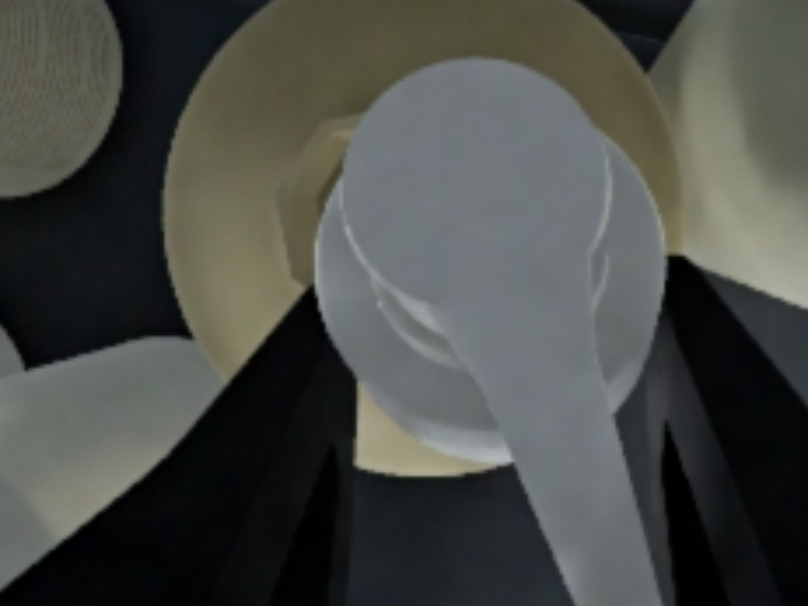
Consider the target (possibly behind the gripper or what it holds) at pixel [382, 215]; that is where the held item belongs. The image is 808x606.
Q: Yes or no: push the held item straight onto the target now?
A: No. Swing the held item's tail end 17 degrees down in the image, pivoting on its leading end. Shift the held item 13 mm left and 9 mm up in the image. Then guide it straight on.
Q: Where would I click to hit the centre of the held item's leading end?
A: (499, 310)
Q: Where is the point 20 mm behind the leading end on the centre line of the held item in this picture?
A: (488, 257)
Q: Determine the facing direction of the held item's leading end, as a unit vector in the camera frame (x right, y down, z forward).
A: [0.01, 0.44, 0.90]
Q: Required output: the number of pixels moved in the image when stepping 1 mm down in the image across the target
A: 9.4
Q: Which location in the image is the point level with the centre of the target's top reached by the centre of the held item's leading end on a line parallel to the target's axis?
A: (505, 301)
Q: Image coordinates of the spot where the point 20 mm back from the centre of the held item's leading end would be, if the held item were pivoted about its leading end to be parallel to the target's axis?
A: (487, 330)
